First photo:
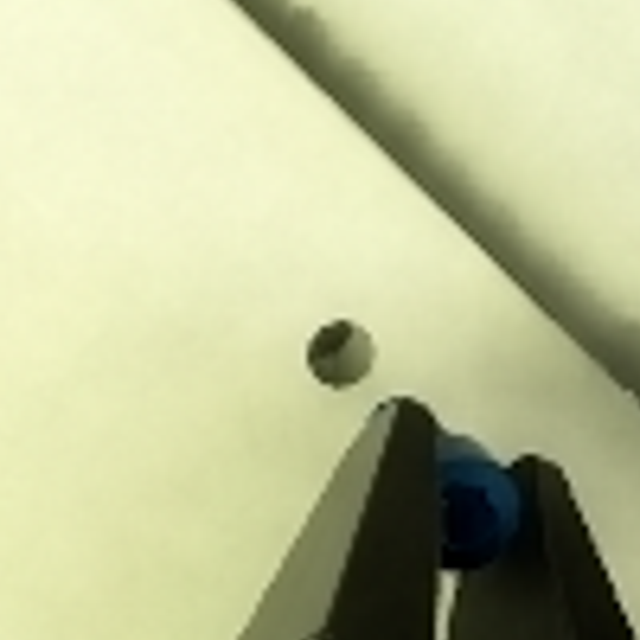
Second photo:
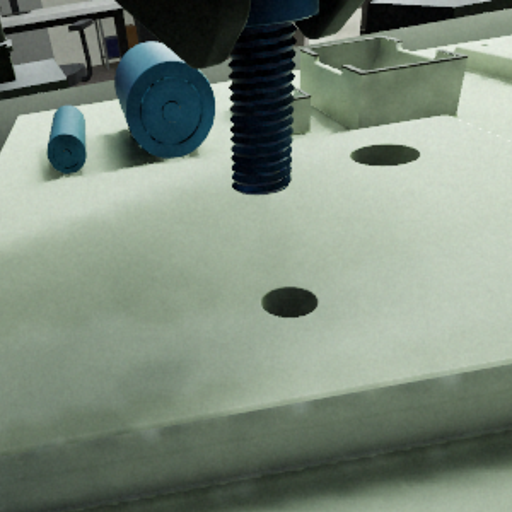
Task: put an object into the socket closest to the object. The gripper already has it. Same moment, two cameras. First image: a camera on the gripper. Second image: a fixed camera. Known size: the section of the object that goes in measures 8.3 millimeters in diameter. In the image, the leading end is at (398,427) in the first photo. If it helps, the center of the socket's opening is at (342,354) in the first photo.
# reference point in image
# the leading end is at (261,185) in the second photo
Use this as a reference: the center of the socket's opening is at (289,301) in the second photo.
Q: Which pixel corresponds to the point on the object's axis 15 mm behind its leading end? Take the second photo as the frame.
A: (261,68)
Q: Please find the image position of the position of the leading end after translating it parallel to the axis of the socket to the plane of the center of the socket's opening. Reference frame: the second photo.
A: (263,303)
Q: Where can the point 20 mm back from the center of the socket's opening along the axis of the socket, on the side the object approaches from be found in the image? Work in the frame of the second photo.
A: (291,182)
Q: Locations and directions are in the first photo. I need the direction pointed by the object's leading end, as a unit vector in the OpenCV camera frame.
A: [-0.26, -0.38, 0.89]
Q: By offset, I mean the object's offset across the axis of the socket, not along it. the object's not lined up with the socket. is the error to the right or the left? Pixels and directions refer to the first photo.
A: to the right
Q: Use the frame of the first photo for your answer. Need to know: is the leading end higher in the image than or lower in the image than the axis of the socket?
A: lower
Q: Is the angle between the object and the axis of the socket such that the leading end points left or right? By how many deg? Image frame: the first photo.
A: 1 deg right
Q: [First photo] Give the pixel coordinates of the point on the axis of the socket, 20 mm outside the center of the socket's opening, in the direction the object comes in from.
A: (377,402)
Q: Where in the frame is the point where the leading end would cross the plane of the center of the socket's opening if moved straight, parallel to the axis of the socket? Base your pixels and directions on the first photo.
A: (361,378)
